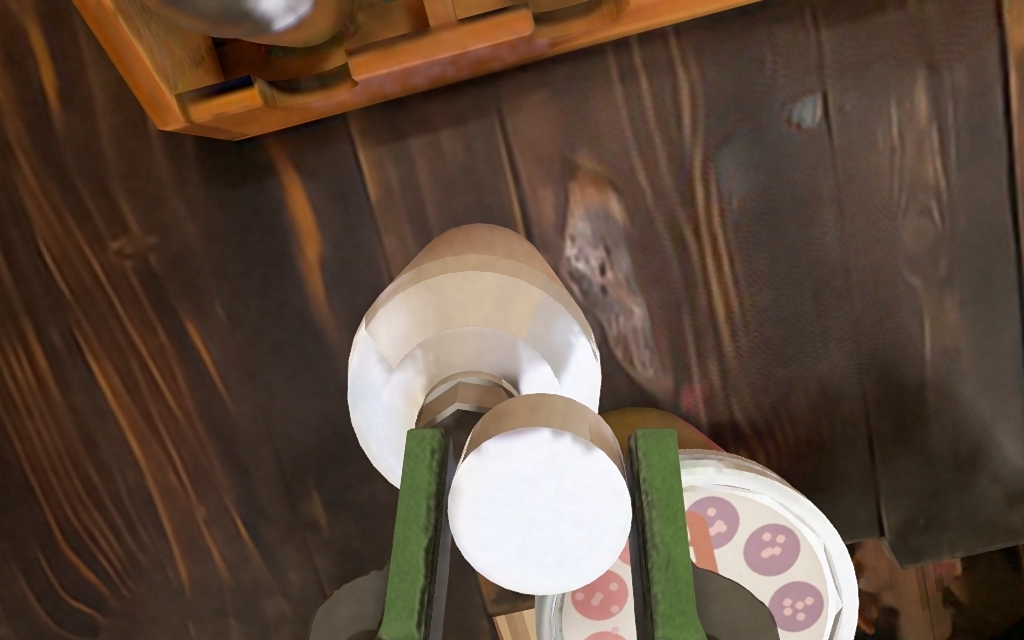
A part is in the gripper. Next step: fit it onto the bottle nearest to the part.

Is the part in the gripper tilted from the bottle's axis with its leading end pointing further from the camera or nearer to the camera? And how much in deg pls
Nearer, 1°

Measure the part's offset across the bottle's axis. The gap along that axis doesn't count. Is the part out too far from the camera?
No

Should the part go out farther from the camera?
Yes

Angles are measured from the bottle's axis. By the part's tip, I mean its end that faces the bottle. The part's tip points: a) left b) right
b

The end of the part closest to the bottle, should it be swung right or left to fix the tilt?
It should be swung left.

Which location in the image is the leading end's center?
(542, 469)

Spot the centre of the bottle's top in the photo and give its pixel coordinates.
(470, 459)

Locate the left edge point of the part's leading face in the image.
(462, 470)

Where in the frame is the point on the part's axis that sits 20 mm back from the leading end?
(538, 517)

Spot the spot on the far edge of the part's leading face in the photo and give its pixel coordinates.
(545, 542)

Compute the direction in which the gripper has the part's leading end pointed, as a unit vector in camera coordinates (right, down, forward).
[0.08, -0.22, 0.97]

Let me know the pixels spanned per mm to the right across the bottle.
4.4

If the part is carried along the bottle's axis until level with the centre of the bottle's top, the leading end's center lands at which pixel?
(536, 440)

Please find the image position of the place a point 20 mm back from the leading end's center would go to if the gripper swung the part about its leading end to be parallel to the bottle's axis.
(550, 514)
